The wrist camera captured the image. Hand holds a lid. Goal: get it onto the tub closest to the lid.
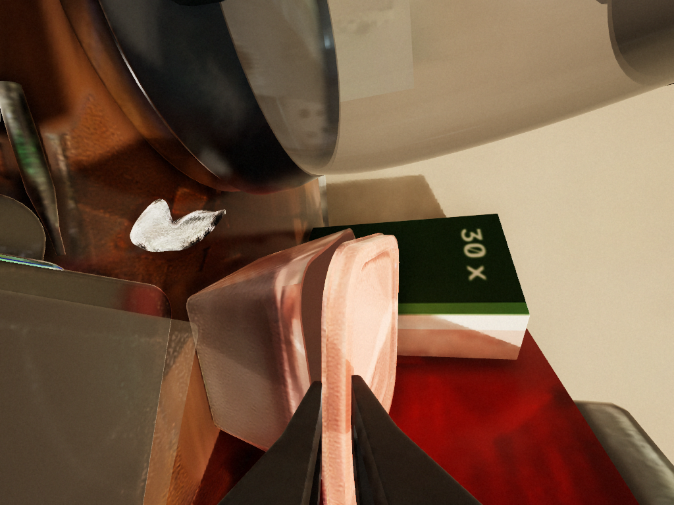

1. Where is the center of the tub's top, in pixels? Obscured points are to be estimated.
[344, 333]
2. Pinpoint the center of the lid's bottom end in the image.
[363, 344]
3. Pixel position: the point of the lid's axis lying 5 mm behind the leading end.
[373, 345]
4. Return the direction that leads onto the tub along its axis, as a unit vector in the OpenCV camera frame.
[-0.96, 0.05, 0.27]
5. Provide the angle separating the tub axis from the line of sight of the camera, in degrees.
75
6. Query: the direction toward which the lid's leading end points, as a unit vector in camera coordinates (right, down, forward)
[-0.94, -0.04, 0.33]
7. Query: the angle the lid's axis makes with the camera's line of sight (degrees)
77
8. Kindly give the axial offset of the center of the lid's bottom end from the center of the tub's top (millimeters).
10.1
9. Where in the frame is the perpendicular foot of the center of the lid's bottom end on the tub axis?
[364, 333]
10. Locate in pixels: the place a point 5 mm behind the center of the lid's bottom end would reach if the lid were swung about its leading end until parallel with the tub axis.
[373, 344]
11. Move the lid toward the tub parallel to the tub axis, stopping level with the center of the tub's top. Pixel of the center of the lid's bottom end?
[343, 343]
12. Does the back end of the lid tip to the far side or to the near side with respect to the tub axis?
near side
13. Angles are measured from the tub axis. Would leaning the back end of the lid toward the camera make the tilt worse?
Yes
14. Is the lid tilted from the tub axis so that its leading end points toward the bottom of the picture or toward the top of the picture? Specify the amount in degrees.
6° up
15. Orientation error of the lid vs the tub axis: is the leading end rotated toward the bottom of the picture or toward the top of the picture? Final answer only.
up
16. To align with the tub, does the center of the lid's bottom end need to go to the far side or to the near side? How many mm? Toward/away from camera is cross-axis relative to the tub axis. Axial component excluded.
2.4 mm to the far side
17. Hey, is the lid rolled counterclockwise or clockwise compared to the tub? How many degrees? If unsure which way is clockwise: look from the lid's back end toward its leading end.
8° clockwise
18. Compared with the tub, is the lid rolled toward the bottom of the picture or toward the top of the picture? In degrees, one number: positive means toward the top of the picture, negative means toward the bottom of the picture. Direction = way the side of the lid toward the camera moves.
+8
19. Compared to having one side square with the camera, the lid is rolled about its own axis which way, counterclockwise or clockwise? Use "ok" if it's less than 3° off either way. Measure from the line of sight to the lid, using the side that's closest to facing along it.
counterclockwise
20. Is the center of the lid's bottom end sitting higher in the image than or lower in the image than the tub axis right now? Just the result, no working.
lower
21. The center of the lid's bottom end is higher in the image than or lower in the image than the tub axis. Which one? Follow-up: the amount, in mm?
4.9 mm lower
